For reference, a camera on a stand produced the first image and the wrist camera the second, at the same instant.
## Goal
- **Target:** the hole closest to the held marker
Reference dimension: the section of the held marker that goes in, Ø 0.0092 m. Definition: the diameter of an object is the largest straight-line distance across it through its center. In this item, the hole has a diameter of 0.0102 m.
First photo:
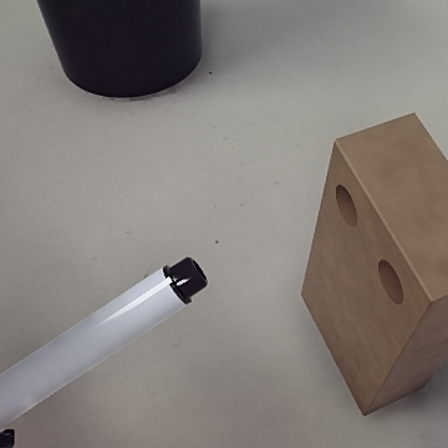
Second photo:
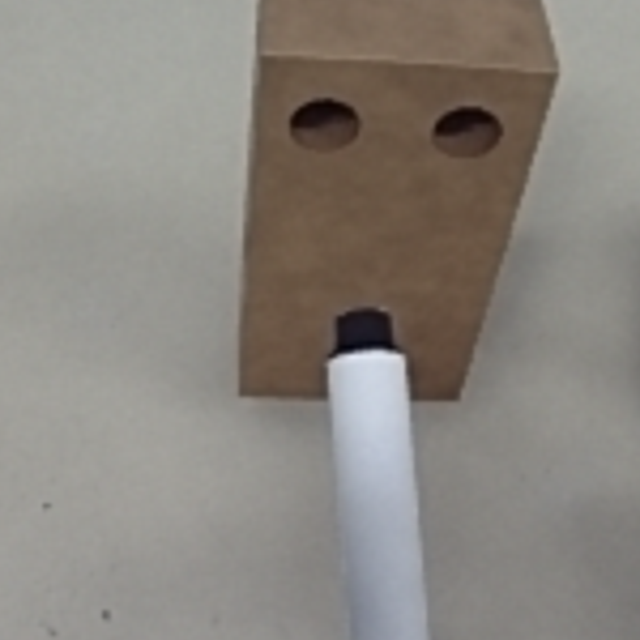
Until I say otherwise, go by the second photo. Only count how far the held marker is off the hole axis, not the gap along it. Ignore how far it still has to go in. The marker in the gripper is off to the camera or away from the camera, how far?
To the camera, 2 mm.
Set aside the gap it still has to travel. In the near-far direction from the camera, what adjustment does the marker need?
Move it farther from the camera.
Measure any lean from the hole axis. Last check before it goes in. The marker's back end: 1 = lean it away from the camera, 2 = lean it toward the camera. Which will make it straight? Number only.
2
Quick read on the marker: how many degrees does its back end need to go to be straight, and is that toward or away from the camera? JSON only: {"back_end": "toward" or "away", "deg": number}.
{"back_end": "toward", "deg": 21.9}
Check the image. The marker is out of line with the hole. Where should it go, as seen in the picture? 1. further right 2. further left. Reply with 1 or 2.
2
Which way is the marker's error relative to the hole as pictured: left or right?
Right
